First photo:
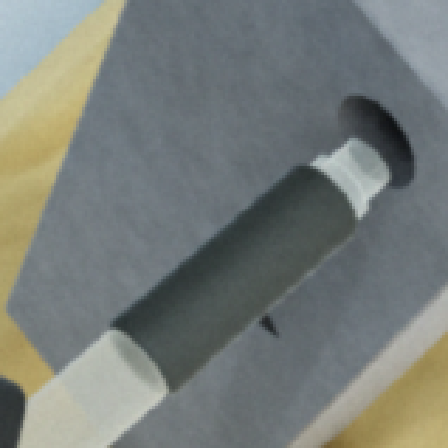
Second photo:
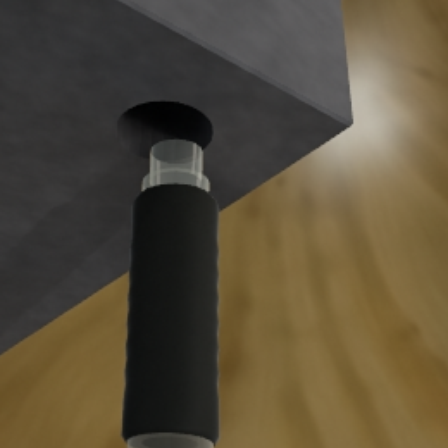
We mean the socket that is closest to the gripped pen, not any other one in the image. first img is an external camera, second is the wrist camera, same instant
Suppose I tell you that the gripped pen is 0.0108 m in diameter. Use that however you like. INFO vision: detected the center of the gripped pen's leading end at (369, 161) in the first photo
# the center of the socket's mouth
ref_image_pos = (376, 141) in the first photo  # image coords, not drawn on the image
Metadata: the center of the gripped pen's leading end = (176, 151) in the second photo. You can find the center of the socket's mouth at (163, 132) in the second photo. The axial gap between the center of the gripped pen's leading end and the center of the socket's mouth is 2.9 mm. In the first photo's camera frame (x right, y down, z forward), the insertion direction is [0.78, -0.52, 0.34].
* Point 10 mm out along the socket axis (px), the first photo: (314, 184)
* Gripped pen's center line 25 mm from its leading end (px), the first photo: (215, 295)
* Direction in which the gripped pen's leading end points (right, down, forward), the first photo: [0.74, -0.62, 0.26]
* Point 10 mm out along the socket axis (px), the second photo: (161, 196)
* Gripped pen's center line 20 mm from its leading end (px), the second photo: (173, 299)
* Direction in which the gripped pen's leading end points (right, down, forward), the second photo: [0.04, -0.88, 0.47]
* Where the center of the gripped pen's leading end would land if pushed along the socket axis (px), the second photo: (176, 133)
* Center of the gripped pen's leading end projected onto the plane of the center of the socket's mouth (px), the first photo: (386, 149)
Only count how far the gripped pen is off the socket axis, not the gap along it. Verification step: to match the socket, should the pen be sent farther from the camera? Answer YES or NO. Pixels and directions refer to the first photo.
YES
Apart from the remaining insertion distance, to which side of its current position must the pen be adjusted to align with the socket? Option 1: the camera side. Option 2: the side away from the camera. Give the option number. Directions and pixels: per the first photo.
2
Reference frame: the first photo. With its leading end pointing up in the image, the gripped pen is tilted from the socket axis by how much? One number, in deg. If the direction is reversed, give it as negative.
6
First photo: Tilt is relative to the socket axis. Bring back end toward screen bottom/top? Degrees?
Toward screen top, 6°
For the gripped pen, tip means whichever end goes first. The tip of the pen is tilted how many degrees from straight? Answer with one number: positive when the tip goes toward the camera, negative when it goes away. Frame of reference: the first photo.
+5°
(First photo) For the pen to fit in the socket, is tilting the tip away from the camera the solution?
Yes
